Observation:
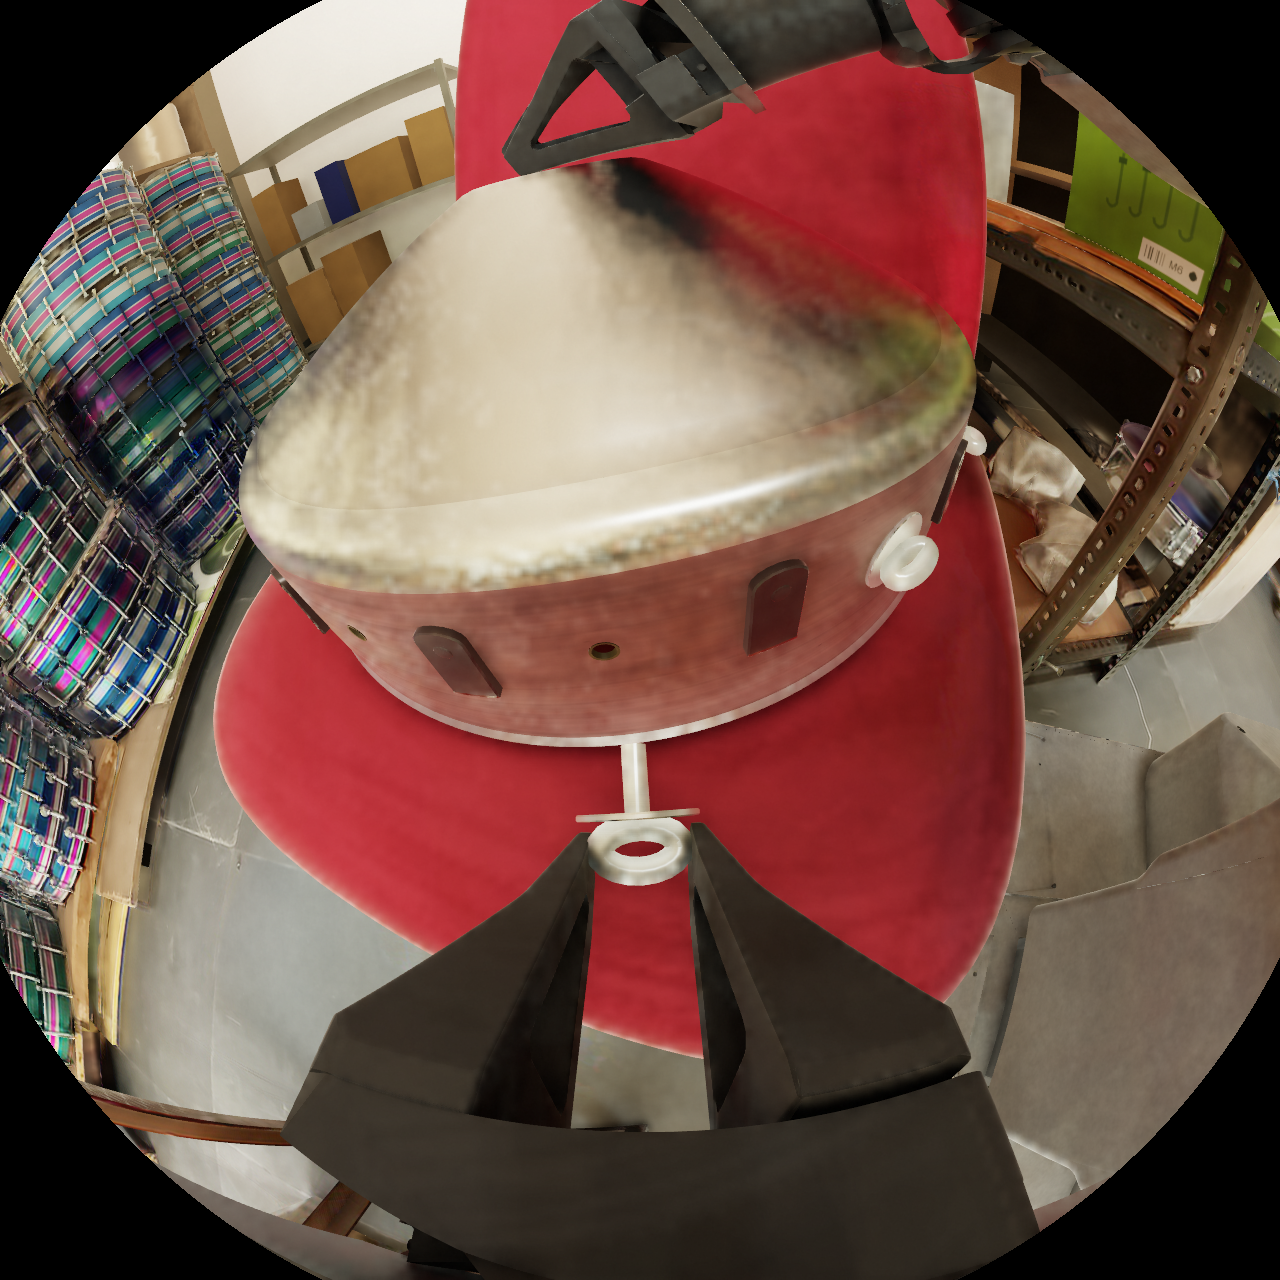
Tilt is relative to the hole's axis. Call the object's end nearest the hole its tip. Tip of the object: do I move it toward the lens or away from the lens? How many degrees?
Away from the lens, 14°
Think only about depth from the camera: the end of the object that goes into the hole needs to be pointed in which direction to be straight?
Away from the camera
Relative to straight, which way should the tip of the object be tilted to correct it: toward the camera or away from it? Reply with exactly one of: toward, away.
away
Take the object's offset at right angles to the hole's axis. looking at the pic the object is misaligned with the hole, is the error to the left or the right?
to the right
